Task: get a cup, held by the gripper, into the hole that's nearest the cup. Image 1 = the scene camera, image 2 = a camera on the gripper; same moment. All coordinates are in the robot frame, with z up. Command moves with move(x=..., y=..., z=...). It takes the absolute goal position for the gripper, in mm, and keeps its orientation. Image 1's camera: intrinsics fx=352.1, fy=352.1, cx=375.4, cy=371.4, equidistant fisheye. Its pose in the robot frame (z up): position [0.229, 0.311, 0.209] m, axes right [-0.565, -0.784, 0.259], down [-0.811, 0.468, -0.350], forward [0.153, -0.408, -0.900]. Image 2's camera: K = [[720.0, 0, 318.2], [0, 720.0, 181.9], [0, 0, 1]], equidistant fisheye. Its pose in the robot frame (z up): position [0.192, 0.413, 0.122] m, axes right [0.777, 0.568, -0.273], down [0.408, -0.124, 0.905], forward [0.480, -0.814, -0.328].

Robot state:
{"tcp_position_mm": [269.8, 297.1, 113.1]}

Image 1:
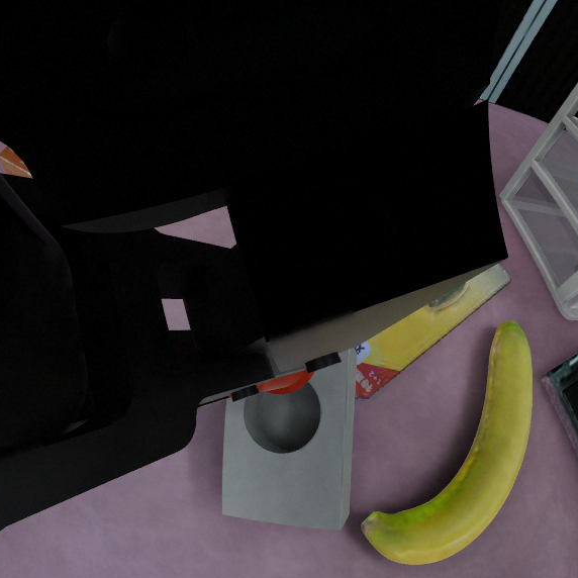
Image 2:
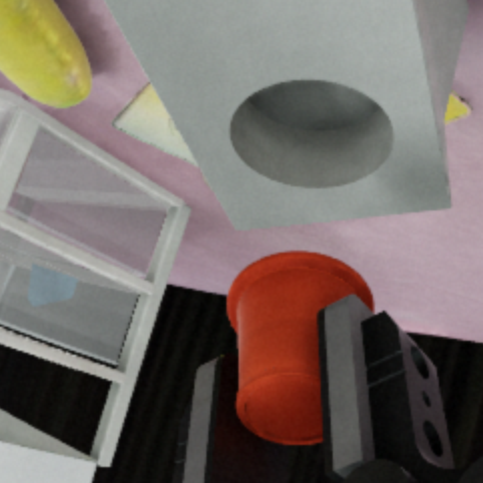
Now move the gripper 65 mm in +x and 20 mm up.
move(x=334.8, y=297.1, z=133.1)

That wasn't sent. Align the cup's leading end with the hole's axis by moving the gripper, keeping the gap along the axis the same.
move(x=257.0, y=313.5, z=106.6)
